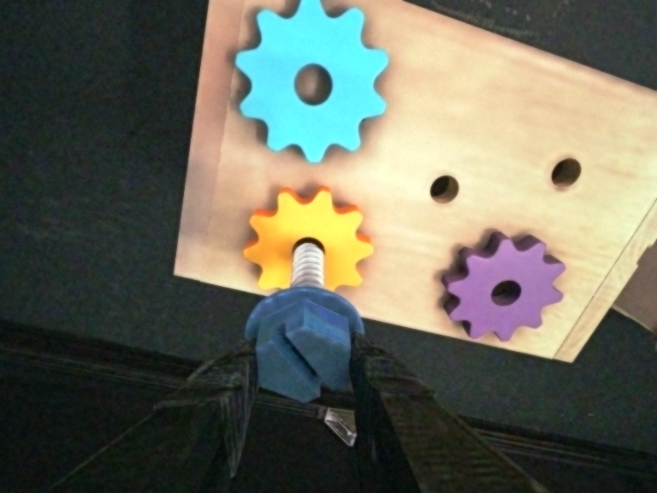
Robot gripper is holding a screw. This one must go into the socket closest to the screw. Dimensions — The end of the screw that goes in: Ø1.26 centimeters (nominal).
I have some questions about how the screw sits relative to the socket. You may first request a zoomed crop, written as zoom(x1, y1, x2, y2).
zoom(240, 210, 360, 330)
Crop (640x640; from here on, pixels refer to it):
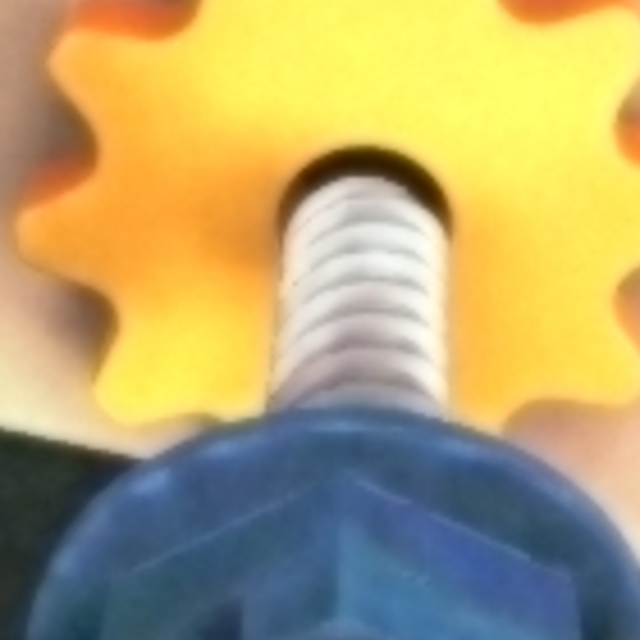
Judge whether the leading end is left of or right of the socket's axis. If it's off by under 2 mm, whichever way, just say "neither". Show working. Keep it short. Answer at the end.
Leading end at (357, 237), socket at (364, 227)
Gap along the axis ≈ 2.2 mm
Pushed straight in, it lands at (358, 225)
Its miss has a component of 6.1 px left
Scale that way ≈ 13.0 px/mm
Offset = 6.1 / 13.0 = 0.5 mm
So: neither
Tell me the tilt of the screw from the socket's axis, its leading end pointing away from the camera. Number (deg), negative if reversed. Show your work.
If it were straight, the screw would be seen about 24° from end-on
It's seen about 30° from end-on
Its back end leans 30 - 24 = 6° away from the camera, so its leading end points towards the camera
So: -6
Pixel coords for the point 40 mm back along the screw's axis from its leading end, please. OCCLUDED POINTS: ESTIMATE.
(339, 582)
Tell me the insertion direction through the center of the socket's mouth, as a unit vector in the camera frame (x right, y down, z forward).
[-0.04, -0.39, 0.92]
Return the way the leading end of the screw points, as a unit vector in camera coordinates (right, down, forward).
[-0.03, -0.48, 0.88]
